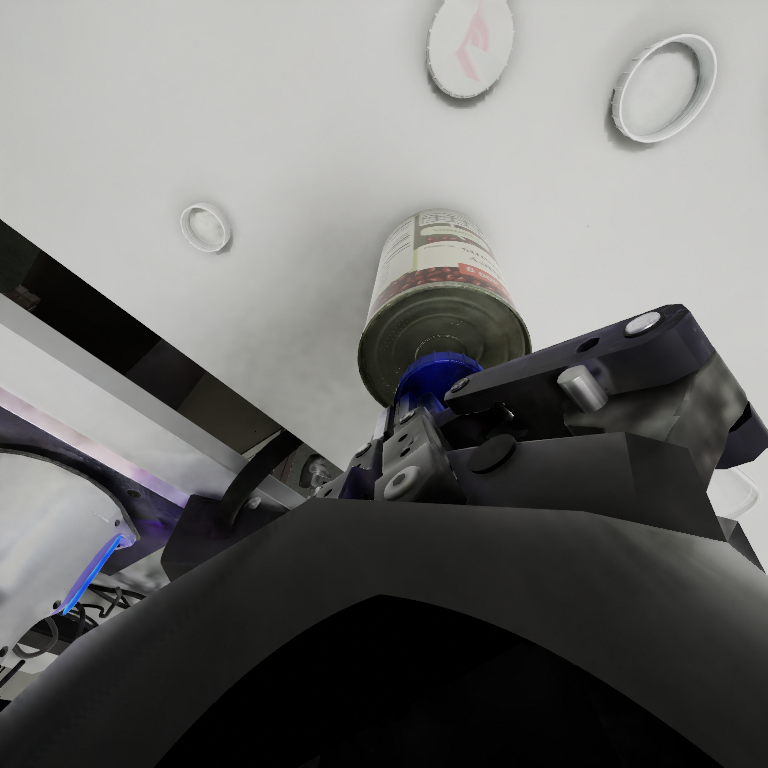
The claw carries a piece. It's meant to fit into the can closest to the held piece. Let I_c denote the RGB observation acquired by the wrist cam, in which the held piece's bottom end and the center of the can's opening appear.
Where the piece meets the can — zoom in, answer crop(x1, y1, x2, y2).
crop(310, 150, 640, 480)
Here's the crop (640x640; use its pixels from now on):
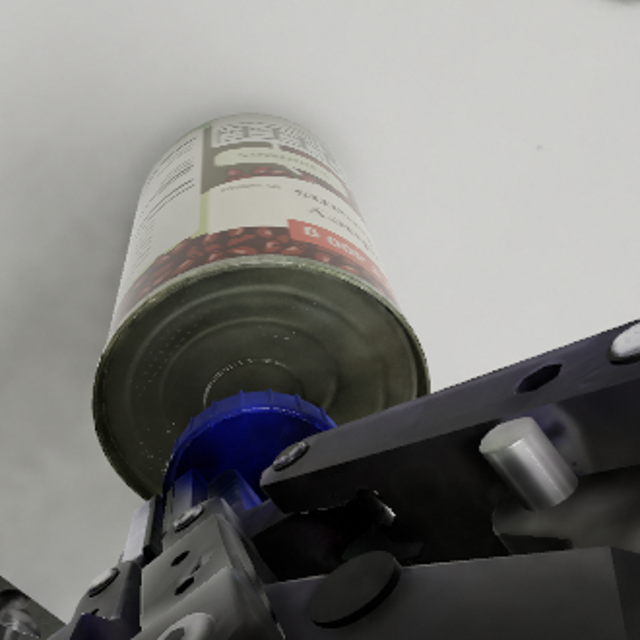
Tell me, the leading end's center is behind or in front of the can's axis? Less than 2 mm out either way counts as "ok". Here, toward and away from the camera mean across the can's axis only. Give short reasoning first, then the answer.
Leading end at [260, 474], can at [256, 416]
Gap along the axis ≈ 15.3 mm
Pushed straight in, it lands at [256, 430]
Its miss has a component of 13.7 px away from the viewer
Scale that way ≈ 3.53 px/mm
Offset = 13.7 / 3.53 = 3.9 mm
Answer: Behind
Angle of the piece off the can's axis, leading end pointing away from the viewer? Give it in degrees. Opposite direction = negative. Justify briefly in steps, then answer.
If it were straight, the piece would be seen about 41° from end-on
It's seen about 26° from end-on
Its back end leans 41 - 26 = 15° toward the viewer, so its leading end points away from the viewer
Answer: 15
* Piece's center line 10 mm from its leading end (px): [261, 496]
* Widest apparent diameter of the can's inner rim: 330 px
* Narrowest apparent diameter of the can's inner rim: 265 px
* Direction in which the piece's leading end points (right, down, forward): [0.11, -0.42, 0.90]
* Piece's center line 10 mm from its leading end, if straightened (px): [262, 506]
